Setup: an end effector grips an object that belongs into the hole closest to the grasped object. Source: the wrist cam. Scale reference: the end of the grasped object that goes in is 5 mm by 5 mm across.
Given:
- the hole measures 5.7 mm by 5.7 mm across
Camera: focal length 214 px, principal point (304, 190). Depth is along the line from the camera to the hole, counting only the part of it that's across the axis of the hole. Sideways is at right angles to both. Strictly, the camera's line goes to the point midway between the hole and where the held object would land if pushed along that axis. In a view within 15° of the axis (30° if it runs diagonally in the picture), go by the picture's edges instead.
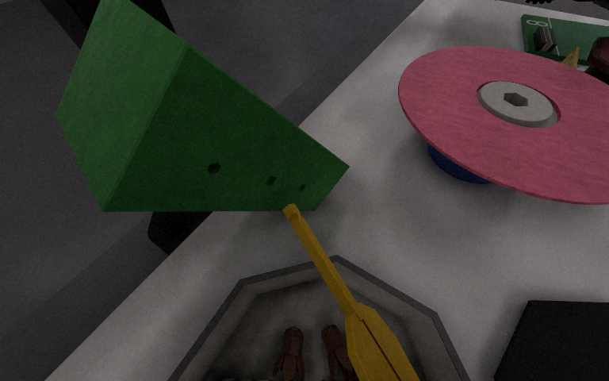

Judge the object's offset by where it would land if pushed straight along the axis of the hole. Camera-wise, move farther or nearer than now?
Farther
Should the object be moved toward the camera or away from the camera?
away from the camera
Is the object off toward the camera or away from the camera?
toward the camera
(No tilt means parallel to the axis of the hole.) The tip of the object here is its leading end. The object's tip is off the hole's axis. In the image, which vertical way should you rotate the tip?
Down
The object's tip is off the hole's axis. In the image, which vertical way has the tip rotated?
Up
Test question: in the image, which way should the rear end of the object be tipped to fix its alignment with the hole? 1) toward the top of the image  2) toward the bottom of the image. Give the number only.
1
